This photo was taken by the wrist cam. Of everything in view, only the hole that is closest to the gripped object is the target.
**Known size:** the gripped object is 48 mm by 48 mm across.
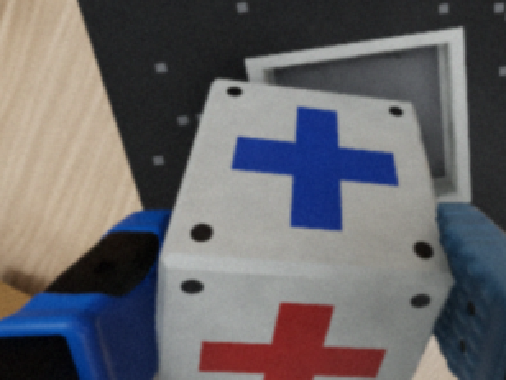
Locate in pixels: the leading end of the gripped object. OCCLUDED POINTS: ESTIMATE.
[301, 162]
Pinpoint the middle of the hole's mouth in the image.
[367, 136]
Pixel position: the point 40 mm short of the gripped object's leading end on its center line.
[295, 315]
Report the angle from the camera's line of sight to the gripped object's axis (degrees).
44 deg
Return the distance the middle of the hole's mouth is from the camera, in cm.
15.3 cm
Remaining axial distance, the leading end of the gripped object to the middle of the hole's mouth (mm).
11.5 mm
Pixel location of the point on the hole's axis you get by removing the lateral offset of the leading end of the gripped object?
[372, 161]
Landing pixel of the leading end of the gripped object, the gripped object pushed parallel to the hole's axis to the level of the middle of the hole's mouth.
[301, 137]
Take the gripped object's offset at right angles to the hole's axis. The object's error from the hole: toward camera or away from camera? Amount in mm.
Toward camera, 2.6 mm.
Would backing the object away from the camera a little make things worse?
No
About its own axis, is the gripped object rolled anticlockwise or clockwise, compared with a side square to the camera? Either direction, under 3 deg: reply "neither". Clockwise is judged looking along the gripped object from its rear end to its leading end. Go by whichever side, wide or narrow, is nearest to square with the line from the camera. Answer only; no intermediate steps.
clockwise
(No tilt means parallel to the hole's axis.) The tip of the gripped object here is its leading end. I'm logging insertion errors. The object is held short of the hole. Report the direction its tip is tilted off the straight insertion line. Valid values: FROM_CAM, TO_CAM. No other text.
TO_CAM
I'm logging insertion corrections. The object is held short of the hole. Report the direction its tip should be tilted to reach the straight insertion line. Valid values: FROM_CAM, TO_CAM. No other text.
FROM_CAM
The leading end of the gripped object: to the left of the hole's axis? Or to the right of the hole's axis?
left
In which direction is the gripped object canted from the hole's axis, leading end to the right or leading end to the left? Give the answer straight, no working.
right
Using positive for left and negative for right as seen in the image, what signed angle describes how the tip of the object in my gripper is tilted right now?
-3°
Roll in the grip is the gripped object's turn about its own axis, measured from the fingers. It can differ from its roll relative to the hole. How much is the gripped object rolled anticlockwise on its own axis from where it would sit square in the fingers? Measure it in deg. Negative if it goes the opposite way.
-9
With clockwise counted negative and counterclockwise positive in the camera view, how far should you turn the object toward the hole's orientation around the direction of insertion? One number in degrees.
+17°
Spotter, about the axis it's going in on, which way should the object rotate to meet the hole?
Counterclockwise
